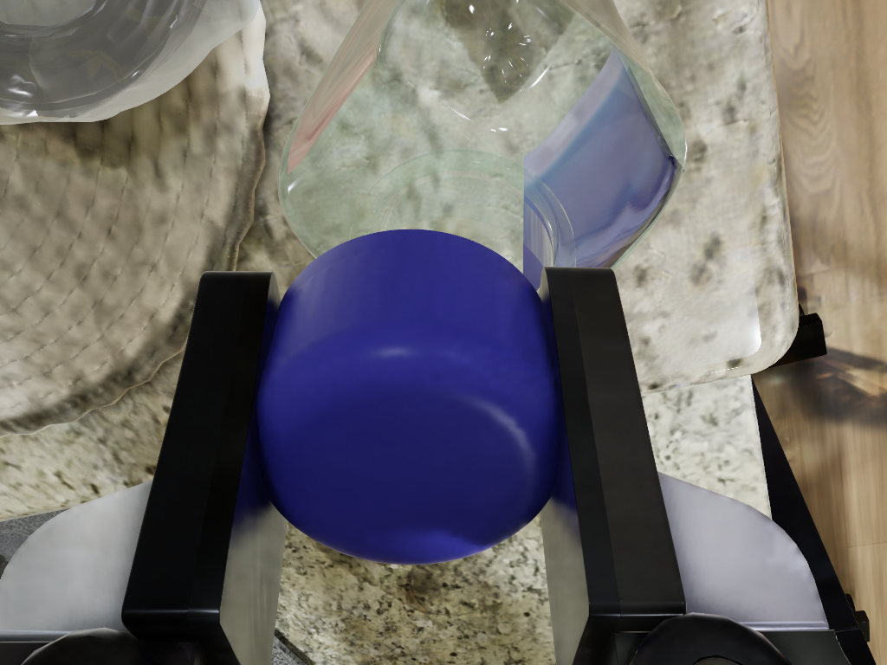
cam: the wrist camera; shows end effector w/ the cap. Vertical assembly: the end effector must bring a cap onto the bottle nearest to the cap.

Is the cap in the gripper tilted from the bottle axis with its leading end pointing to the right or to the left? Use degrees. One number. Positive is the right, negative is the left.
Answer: -7

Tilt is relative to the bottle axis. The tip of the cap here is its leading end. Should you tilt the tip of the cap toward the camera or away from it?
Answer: away

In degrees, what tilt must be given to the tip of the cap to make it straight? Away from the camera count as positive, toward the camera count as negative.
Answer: +3°
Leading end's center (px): x=412, y=349
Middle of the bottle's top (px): x=452, y=312
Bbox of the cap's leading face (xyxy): [273, 227, 550, 447]
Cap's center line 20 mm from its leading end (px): x=408, y=480
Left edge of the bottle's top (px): x=350, y=292
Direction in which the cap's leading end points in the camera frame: [-0.01, -0.59, 0.81]
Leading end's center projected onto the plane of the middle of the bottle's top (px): x=422, y=308
